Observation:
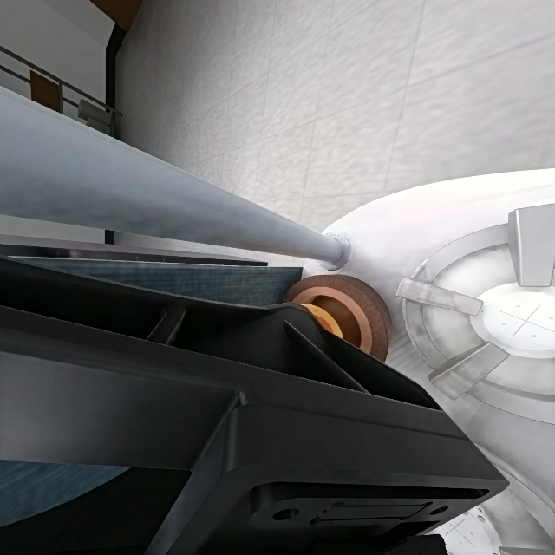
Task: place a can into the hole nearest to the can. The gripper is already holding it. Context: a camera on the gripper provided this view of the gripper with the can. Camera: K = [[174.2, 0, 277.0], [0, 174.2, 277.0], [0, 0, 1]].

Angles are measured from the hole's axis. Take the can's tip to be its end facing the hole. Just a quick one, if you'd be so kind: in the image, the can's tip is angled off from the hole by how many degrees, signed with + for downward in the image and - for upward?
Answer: +4°

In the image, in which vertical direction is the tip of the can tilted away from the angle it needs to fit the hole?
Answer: Down

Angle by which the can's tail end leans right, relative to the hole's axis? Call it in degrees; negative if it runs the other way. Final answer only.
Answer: -2

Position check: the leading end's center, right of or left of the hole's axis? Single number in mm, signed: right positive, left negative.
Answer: -2.5

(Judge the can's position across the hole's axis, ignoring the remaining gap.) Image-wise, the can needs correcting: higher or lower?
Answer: Higher

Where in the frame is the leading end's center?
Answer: [308, 340]

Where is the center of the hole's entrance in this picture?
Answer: [322, 330]

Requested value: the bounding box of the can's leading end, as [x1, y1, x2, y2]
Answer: [280, 304, 344, 378]

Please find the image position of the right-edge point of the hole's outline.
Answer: [361, 338]

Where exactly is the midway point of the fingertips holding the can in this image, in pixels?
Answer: [274, 343]

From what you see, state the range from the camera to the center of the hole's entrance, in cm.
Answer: 17.3 cm

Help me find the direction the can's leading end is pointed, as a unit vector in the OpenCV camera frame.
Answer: [0.62, 0.04, 0.78]

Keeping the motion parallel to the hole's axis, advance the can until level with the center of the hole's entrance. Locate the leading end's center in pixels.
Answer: [319, 332]
